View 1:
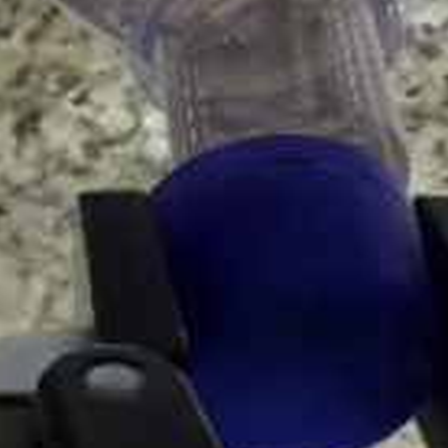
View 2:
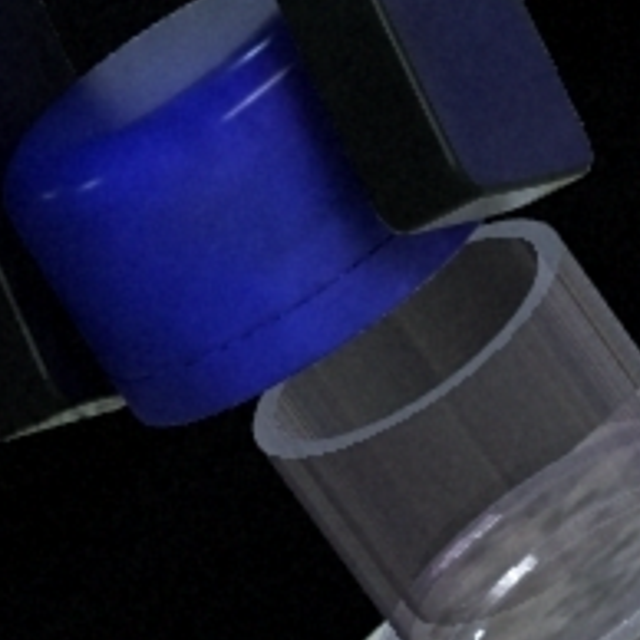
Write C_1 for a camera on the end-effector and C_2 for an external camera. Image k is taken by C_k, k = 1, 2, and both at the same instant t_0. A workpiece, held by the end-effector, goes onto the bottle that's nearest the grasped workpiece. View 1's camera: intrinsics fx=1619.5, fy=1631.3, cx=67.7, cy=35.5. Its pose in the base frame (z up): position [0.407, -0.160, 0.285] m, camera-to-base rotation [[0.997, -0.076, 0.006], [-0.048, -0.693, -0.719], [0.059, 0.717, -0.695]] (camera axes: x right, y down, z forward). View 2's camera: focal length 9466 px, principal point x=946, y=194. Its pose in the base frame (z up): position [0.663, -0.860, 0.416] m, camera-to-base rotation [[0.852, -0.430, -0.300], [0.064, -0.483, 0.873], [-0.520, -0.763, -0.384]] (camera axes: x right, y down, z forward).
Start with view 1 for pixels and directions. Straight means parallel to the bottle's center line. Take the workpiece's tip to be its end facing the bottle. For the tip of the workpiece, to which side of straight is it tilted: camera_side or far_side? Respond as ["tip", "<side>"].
["tip", "far_side"]
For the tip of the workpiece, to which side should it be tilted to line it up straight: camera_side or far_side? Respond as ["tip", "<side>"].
["tip", "camera_side"]
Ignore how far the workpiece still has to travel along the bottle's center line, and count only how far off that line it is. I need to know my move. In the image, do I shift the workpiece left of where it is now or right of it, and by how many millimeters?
Right of it, 3.3 mm
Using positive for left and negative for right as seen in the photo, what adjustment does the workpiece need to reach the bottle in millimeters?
-3.3 mm
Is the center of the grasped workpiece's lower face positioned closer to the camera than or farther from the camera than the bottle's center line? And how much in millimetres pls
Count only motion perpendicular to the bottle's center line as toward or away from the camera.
Farther, 0.4 mm
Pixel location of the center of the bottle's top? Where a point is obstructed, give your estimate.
x=292, y=184
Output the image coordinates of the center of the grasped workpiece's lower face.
x=270, y=238
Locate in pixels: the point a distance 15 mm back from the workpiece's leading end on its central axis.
x=290, y=350
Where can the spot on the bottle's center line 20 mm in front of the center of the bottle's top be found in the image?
x=324, y=344
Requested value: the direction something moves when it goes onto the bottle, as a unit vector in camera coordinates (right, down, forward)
[-0.06, -0.72, 0.69]
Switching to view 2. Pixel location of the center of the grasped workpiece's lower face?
x=318, y=298
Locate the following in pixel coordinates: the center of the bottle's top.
x=406, y=337
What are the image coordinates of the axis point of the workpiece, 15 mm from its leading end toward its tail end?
x=198, y=122
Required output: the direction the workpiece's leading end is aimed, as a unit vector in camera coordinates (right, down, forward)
[0.53, 0.80, 0.27]
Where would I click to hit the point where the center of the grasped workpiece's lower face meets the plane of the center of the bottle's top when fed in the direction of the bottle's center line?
x=366, y=364
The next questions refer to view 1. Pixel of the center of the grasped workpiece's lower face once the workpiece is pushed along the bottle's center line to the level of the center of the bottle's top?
x=262, y=192
